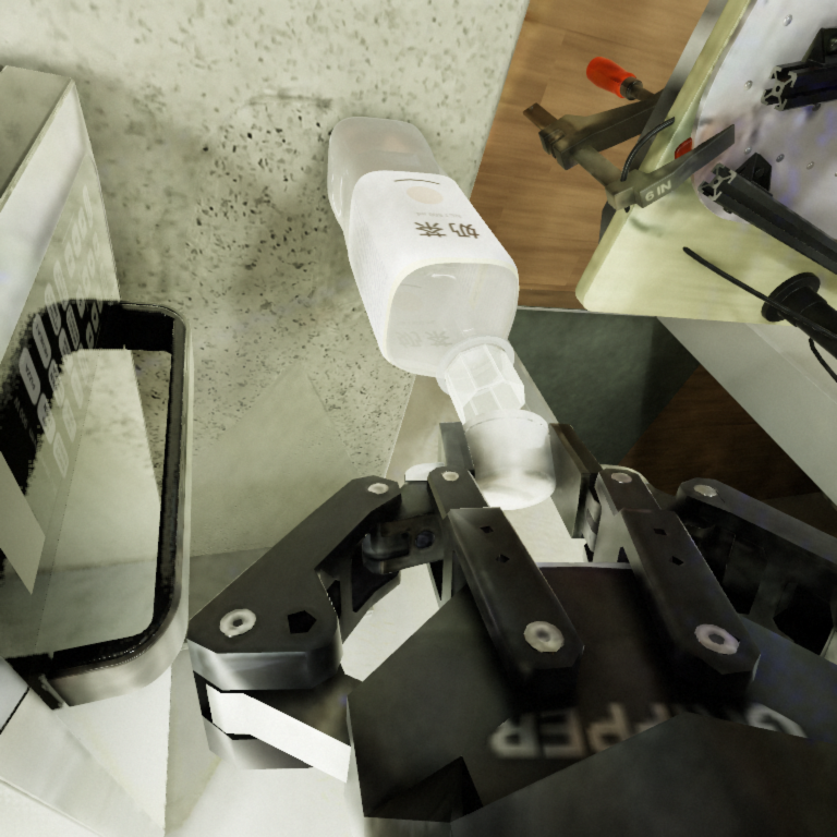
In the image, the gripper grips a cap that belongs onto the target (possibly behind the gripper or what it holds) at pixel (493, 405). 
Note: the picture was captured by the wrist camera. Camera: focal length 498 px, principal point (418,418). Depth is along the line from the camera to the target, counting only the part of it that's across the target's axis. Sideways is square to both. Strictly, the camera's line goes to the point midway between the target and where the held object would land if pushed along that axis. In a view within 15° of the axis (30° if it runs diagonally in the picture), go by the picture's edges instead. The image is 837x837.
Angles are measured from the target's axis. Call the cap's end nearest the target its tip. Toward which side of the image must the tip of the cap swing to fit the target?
Left

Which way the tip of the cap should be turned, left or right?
It should be turned to the left.

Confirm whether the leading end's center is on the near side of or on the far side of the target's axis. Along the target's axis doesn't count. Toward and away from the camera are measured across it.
Near side
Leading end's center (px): (502,432)
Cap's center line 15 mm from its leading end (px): (506,472)
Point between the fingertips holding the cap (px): (500,448)
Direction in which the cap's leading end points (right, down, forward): [0.01, -0.85, 0.52]

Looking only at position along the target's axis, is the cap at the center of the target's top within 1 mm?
No
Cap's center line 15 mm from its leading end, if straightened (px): (519,467)
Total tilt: 18°
